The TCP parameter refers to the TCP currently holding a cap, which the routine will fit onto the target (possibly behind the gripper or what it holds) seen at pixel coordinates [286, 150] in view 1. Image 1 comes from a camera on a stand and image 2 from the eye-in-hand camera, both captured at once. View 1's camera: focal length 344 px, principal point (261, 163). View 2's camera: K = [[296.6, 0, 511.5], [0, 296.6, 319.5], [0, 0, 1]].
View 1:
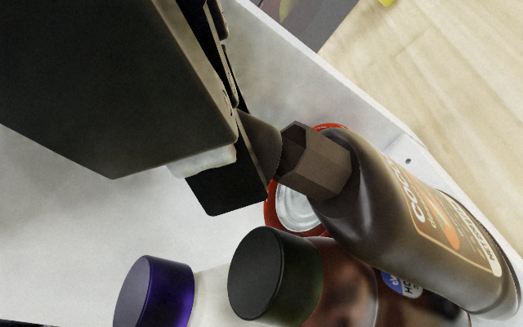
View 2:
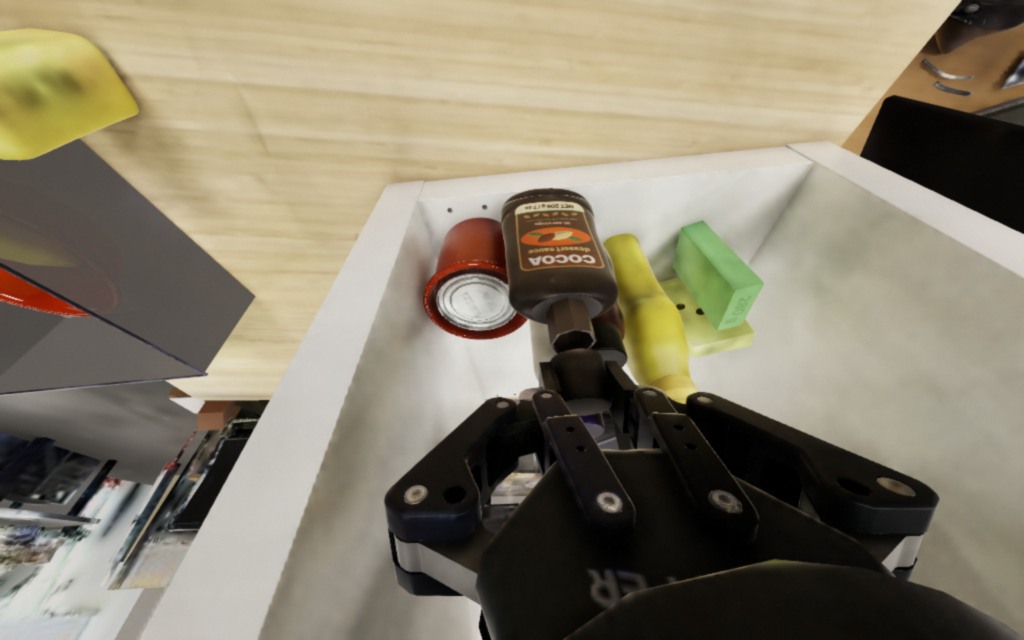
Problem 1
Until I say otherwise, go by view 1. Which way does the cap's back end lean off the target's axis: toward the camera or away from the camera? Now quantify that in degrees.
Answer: away, 4°
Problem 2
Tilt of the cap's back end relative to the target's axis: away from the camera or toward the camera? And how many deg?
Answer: away, 4°
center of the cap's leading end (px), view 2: (576, 361)
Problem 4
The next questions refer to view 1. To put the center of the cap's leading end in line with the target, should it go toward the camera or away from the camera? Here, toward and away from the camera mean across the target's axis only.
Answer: toward
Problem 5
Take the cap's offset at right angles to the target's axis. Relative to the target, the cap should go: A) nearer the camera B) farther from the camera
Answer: A
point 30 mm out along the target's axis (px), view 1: (219, 114)
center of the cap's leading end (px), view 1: (258, 163)
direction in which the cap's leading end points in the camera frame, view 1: [0.84, 0.33, 0.44]
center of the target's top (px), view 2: (573, 343)
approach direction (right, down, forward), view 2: [-0.03, -0.76, 0.65]
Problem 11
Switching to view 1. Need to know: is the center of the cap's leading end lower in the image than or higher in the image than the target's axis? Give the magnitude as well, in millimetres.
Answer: lower, 9.0 mm
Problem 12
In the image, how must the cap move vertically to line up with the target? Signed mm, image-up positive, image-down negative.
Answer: +9.0 mm
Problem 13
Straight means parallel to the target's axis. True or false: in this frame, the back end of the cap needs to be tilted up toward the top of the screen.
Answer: True
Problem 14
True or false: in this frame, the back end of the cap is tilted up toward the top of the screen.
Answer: False
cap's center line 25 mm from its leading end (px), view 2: (582, 405)
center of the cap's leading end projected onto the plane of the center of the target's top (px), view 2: (574, 352)
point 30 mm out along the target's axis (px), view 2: (583, 392)
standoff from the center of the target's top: 6.1 mm
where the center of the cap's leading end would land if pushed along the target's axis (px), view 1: (271, 169)
